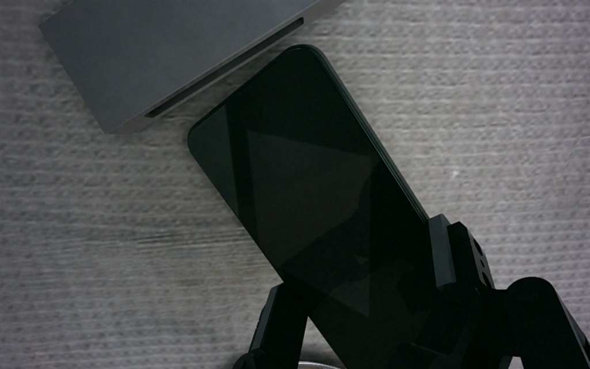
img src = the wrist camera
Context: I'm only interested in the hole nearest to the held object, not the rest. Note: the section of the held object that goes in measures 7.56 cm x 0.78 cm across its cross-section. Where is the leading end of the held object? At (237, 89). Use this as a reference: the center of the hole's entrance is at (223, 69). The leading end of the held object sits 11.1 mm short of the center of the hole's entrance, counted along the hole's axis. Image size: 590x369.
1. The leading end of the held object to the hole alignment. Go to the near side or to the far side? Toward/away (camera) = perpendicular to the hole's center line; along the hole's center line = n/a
Far side
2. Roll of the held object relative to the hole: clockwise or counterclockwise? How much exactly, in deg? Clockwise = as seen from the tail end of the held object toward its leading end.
Counterclockwise, 22°
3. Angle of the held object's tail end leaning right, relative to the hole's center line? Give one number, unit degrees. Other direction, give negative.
5
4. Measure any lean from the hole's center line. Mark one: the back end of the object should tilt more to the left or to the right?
left
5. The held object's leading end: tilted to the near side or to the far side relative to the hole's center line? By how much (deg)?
Near side, 4°
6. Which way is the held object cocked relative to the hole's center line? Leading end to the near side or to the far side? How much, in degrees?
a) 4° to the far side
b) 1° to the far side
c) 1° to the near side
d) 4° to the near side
d
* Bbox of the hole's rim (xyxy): [142, 15, 304, 118]
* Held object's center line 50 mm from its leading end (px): (305, 187)
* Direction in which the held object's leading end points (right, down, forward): [-0.57, -0.81, -0.14]
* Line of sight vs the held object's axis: 82°
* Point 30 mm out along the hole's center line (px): (259, 131)
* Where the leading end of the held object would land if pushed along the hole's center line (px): (223, 65)
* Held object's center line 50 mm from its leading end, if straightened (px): (298, 193)
